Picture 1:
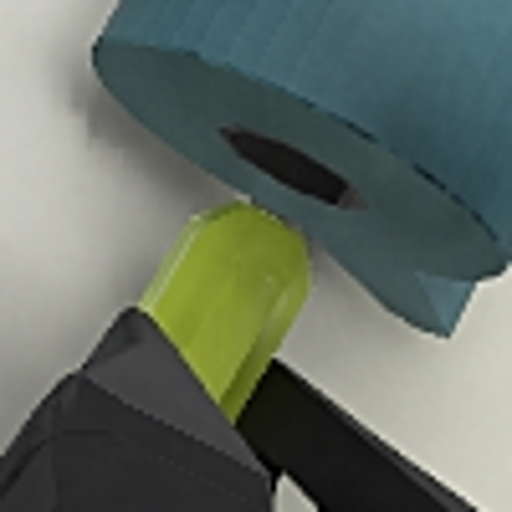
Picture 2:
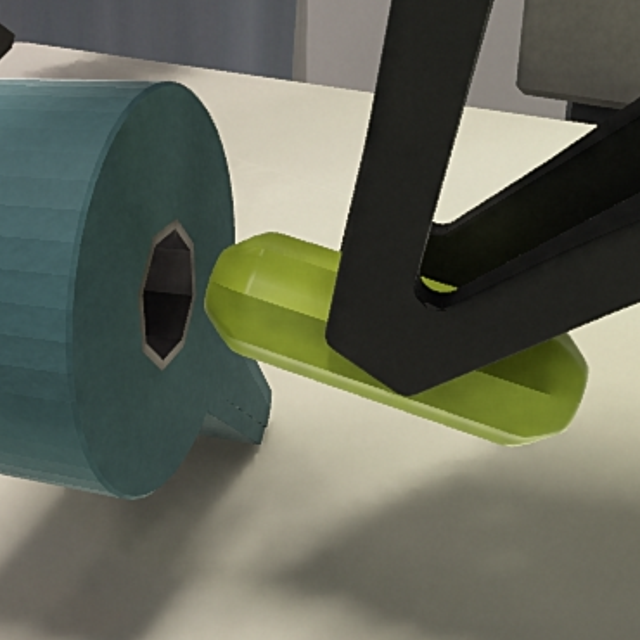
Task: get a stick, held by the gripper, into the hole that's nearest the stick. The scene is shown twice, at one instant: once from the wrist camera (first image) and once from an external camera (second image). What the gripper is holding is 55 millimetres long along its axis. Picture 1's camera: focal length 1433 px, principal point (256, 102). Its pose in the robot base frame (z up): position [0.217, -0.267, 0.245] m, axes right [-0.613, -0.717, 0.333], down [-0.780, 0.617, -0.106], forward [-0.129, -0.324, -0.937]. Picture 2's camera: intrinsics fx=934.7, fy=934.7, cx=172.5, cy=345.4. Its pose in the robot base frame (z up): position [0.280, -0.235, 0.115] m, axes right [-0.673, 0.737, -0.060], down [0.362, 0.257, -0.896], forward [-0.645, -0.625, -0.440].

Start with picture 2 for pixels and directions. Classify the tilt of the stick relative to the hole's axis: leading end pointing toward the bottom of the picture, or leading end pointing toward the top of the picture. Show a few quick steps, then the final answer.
Leading end at (216, 280)
50 mm back along its center line: (542, 387)
If it were straight, that would be at (565, 314)
The difference has a component of 76.5 px toward the bottom of the picture
At about 7.22 px/mm, that's 76.5 / 7.22 = 10.6 mm
Its rear end leans asin(10.6 / 50) = 12° that way, so its leading end points toward the top of the picture
Answer: Up
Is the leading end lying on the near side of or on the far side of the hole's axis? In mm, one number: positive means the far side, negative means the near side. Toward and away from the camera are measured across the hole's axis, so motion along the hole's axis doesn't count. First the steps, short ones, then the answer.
Picture 2: leading end at (216, 280), hole at (169, 295)
Picture 1: leading end at (271, 217), hole at (292, 168)
Let g be the gap along the axis, d the offset away from picture 2's camera, and s the offset downward in picture 2
s ≈ -3.1 mm
In picture 2 it looks 7.0 mm out along the axis: 0.93 g + 0.38 d = 7.0
In picture 1 it looks 0.7 mm across the axis (right is positive): 0.76 d - 0.65 s = 0.7
Solving: g = 8.2 mm, d = -1.7 mm
Answer: -1.7
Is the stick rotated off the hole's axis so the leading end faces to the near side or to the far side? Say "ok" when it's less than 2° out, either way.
Near side
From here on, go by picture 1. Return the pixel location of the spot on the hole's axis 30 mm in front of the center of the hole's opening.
(190, 358)
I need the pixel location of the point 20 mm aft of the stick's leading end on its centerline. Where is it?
(198, 343)
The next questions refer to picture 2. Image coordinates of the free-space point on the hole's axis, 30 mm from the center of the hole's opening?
(356, 315)
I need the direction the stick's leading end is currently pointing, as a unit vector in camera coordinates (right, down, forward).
[-0.92, -0.32, 0.22]
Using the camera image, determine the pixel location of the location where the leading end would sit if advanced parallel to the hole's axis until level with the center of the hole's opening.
(167, 275)
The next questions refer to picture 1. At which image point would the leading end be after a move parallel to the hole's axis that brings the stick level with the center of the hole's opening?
(299, 166)
